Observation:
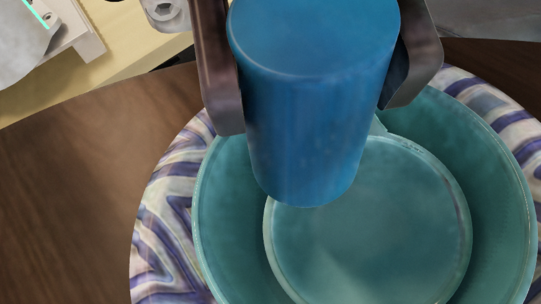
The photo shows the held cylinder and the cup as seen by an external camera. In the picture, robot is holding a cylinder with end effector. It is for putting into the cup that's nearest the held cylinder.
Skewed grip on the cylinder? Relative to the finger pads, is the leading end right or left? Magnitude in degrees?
Right, 0.5°
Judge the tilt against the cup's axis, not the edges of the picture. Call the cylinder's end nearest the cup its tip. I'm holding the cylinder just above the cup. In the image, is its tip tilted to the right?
No
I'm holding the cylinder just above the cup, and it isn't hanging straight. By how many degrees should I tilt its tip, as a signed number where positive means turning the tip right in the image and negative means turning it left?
6.6°
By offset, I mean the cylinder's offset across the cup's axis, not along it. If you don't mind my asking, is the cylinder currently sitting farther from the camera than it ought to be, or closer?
farther
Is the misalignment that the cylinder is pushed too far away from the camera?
Yes
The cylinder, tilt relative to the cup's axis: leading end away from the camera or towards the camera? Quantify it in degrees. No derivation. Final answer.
Away, 2.6°
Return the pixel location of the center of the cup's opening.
(343, 195)
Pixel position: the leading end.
(303, 160)
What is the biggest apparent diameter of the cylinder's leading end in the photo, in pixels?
105 px
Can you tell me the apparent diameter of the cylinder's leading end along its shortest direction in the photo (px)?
92 px
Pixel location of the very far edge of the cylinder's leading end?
(297, 116)
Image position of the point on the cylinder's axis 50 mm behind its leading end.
(307, 48)
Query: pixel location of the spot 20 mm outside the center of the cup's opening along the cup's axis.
(341, 162)
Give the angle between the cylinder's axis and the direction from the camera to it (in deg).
25.9°
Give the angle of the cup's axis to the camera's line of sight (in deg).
23.2°
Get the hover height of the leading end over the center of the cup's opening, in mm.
2 mm
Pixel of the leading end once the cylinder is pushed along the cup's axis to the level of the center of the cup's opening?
(304, 163)
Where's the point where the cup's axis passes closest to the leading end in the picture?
(343, 192)
